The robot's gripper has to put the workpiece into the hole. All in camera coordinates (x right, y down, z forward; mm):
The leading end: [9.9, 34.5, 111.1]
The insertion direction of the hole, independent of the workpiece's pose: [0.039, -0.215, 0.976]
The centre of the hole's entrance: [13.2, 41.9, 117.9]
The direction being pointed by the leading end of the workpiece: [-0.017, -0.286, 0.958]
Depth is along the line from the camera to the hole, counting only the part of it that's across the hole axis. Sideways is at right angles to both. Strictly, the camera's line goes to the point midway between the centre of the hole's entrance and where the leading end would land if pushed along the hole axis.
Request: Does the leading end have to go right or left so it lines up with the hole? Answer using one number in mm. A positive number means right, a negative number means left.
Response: +2.0

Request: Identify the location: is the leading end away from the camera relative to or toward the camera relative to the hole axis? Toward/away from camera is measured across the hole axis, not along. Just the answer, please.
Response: Toward

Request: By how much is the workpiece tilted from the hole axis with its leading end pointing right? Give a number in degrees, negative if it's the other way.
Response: -3

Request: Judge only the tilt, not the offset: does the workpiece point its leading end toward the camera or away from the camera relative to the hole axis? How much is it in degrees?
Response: 5° toward
